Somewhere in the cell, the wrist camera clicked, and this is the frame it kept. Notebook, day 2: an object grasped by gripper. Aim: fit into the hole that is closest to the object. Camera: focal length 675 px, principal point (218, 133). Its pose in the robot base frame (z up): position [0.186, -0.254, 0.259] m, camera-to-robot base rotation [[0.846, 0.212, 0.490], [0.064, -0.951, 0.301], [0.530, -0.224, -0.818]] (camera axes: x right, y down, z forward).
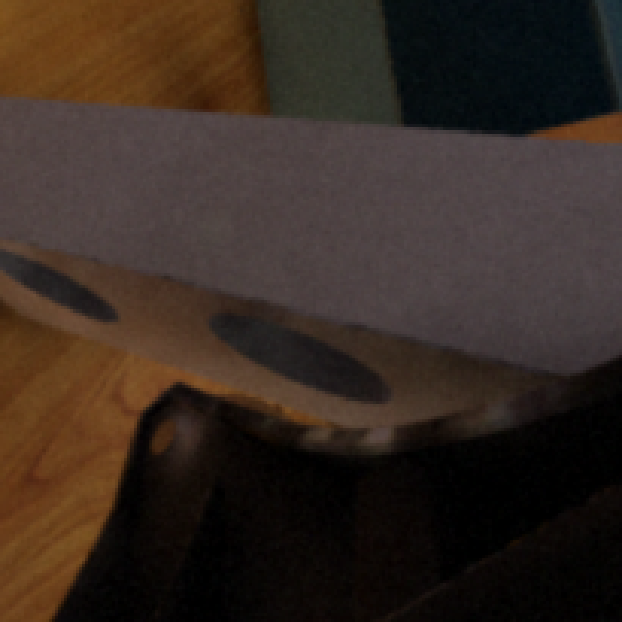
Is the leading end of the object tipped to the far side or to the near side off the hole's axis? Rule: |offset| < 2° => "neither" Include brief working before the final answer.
If it were straight, the object would be seen about 80° from end-on
It's seen about 85° from end-on
Its rear end leans 85 - 80 = 5° to the far side, so its leading end points to the near side
So: Near side

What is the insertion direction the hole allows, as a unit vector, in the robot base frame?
[0.39, 0.92, 0.00]

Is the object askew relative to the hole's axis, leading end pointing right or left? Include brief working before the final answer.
Leading end at (277, 407)
10 mm back along its center line: (253, 452)
If it were straight, that would be at (260, 456)
The difference has a component of 7.4 px left
At about 5.05 px/mm, that's 7.4 / 5.05 = 1.5 mm
Its rear end leans asin(1.5 / 10) = 9° that way, so its leading end points right
So: Right

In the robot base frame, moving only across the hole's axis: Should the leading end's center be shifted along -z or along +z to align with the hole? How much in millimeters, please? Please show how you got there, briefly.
Move right ≈ 0.5 mm, along [0.74, -0.32, 0.59]
Move to the far side ≈ -3.8 mm, along [0.54, -0.23, -0.81]
z: 0.5 × 0.59 + -3.8 × -0.81 = 3.4 mm
So: 3.4 mm +z

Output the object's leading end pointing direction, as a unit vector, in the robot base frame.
[0.46, 0.88, 0.14]

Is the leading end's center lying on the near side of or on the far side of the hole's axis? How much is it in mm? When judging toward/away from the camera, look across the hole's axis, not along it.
Can't tell exactly from this view: probably between 3.0 mm to the near side and 9.0 mm to the far side. I'd look again from closer, or from another side.

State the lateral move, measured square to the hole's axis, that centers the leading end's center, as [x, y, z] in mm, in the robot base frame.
[-1.7, 0.7, 3.4]

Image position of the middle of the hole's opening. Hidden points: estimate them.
(297, 359)

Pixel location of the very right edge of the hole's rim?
(391, 399)

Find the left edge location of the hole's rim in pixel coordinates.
(208, 322)

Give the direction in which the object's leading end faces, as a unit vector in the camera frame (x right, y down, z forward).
[0.52, -0.77, 0.37]

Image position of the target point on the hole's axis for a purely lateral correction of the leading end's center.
(281, 405)

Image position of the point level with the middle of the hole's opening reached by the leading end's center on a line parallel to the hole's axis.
(293, 363)
